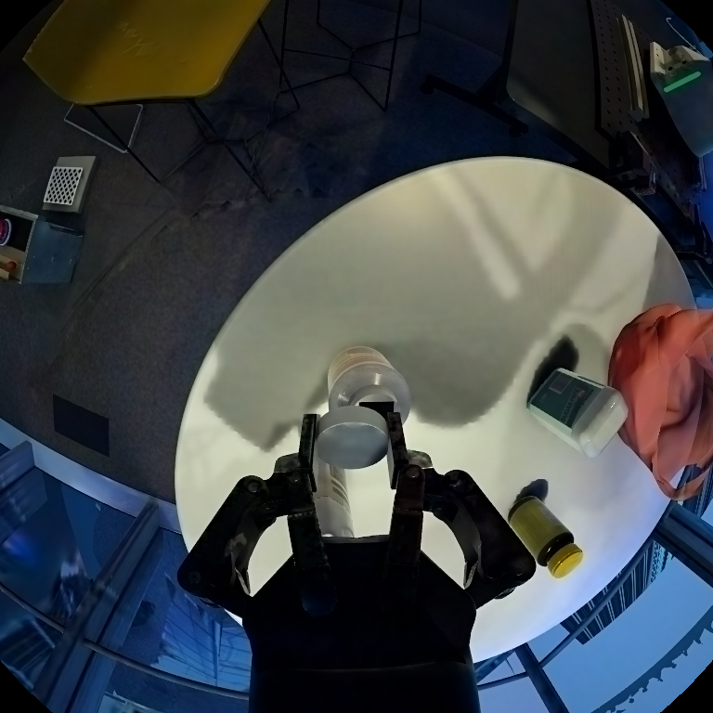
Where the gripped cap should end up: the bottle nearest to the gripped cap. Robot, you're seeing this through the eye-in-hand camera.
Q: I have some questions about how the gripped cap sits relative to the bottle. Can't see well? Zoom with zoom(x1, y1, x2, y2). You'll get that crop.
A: zoom(270, 370, 440, 540)
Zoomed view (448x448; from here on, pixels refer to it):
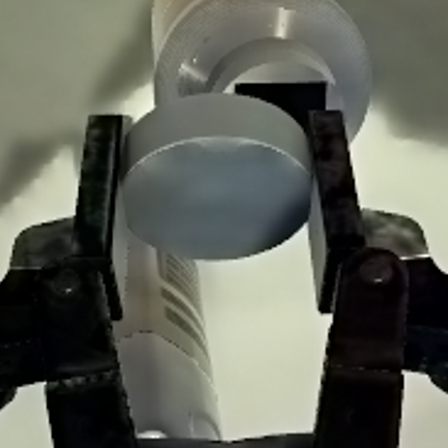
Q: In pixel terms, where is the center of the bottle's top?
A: [279, 126]
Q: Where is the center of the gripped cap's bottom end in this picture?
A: [215, 160]
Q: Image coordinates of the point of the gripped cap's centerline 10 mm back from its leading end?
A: [216, 197]
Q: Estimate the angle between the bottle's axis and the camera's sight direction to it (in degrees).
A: 24.7
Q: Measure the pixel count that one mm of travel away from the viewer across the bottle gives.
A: 4.0
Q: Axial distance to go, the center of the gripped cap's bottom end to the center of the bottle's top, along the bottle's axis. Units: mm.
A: 15.3 mm
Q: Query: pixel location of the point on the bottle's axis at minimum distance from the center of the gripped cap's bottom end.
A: [290, 154]
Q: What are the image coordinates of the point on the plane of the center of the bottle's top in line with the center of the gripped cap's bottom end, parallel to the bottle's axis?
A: [209, 131]
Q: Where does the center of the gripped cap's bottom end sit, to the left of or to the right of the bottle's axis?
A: Left
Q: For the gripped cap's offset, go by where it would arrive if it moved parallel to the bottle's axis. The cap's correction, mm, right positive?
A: 15.5 mm
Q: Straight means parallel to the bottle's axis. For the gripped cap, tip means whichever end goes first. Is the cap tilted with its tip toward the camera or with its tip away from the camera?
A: It's tilted 21.6° with its tip toward the camera.
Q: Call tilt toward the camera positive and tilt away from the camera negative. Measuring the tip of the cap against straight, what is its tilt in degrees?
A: +21.6°
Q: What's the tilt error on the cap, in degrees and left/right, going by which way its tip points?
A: 9.0° right
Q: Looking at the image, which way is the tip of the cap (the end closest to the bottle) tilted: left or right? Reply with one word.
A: right
